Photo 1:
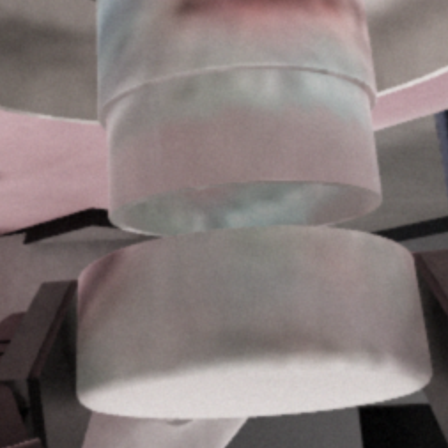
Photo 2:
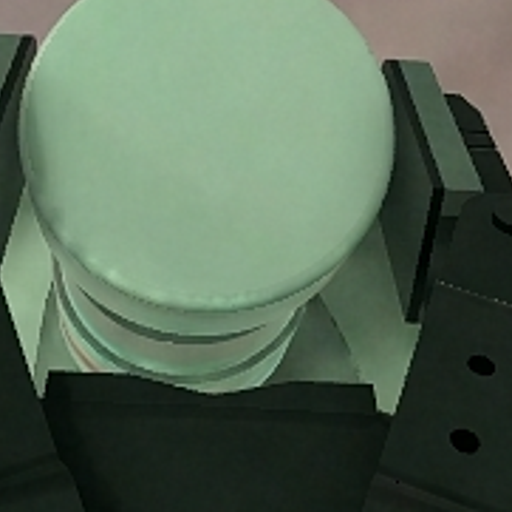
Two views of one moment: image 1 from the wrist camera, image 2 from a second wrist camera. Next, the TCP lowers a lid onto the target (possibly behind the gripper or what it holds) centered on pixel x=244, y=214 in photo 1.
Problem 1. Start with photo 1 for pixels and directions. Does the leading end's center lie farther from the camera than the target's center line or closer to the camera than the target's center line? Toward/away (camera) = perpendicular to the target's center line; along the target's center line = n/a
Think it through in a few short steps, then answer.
Photo 1: leading end at (245, 276), target at (244, 214)
Photo 2: leading end at (202, 158), target at (192, 206)
Let g be the gap along the axis, d the offset away from photo 1's camera, and s the offset to the right in photo 1
s ≈ -0.8 mm
In photo 1 it looks 10.2 mm out along the axis: 0.98 g + 0.19 d = 10.2
In photo 2 it looks 7.9 mm out along the axis: 0.41 g + 0.91 d - 0.08 s = 7.9
Solving: g = 9.6 mm, d = 4.3 mm
Answer: farther
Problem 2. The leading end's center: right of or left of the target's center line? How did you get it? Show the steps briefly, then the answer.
Leading end at (245, 276), target at (244, 214)
Gap along the axis ≈ 9.6 mm
Pushed straight on, it lands at (240, 219)
Its miss has a component of 4.6 px left
Scale that way ≈ 5.9 px/mm
Offset = 4.6 / 5.9 = 0.8 mm
Answer: left
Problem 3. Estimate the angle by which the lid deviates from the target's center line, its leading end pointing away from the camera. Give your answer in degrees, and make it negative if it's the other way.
+7
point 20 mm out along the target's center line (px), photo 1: (254, 339)
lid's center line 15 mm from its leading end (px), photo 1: (252, 370)
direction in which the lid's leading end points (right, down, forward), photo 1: [-0.05, -0.88, 0.48]
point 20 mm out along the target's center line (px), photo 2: (201, 151)
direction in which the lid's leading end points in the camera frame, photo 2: [-0.10, 0.48, 0.87]
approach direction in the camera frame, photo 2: [-0.11, 0.59, 0.80]
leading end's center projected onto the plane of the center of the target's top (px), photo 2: (198, 184)
